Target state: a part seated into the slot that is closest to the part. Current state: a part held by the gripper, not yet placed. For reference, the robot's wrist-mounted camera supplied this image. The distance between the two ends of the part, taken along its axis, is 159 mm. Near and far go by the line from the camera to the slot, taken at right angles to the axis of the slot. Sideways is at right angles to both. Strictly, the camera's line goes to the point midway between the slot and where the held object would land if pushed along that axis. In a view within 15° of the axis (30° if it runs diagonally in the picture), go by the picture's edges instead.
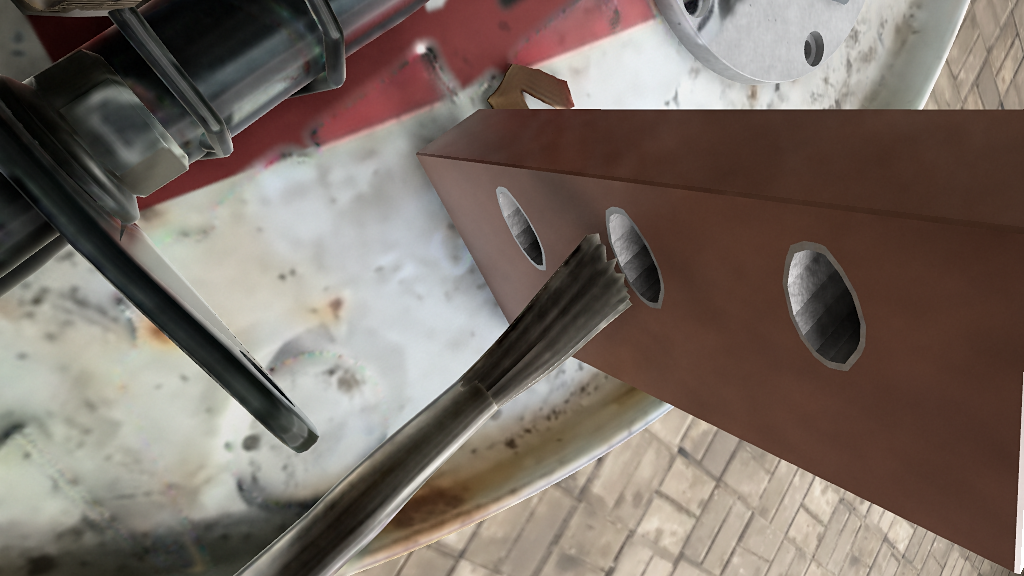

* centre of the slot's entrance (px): [635, 260]
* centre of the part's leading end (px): [613, 267]
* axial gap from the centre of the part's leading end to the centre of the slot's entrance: 1.9 mm
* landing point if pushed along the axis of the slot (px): [620, 260]
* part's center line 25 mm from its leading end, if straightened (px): [506, 364]
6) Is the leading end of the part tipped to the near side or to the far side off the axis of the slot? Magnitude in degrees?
0°
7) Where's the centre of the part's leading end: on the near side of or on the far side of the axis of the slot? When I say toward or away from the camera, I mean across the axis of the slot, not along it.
far side
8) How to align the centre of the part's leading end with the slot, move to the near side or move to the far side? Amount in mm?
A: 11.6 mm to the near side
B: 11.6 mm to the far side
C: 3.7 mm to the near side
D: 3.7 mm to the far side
C
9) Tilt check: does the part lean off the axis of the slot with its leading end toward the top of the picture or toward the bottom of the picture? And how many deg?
down, 1°
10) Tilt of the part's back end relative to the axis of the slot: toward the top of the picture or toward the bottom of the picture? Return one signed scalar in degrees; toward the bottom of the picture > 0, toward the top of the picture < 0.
-1
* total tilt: 1°
